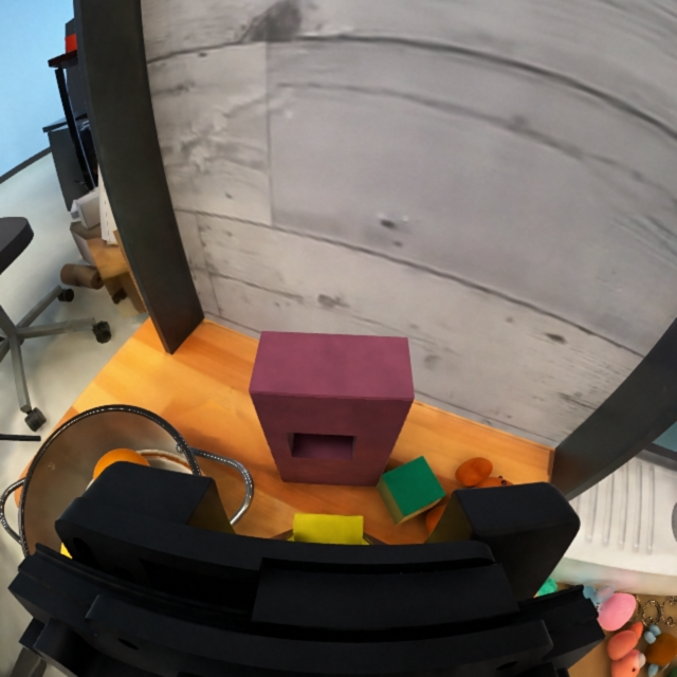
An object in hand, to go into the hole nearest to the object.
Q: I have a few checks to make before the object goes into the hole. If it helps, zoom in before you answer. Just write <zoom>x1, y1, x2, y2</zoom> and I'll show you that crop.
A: <zoom>240, 390, 440, 590</zoom>
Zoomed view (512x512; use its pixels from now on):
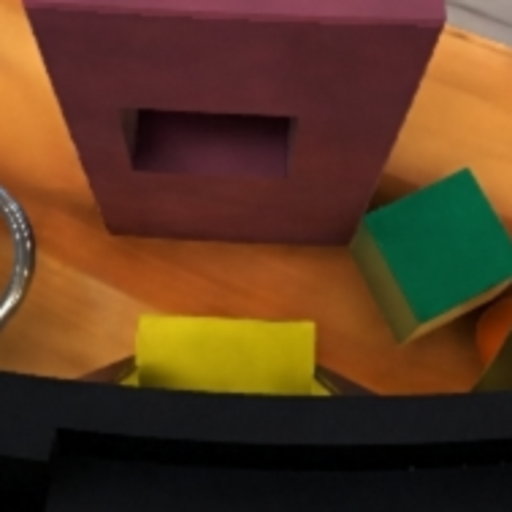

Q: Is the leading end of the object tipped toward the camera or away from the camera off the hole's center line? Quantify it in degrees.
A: toward, 6 degrees

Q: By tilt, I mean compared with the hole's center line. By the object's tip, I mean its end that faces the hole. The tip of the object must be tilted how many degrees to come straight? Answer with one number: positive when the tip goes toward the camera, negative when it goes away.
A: -6°

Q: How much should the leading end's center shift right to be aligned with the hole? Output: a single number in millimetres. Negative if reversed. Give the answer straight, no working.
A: -6

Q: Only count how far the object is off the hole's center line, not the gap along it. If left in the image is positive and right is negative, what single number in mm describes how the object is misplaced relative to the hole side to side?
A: -6 mm

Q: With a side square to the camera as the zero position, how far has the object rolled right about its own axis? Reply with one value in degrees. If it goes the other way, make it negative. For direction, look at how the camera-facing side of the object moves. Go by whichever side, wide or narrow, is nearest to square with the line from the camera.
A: -2
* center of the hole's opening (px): x=208, y=146
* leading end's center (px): x=228, y=325
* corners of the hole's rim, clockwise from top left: x=116, y=106, x=298, y=116, x=287, y=178, x=132, y=171
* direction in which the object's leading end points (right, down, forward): [0.04, -0.83, 0.56]
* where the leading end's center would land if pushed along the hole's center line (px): x=236, y=152
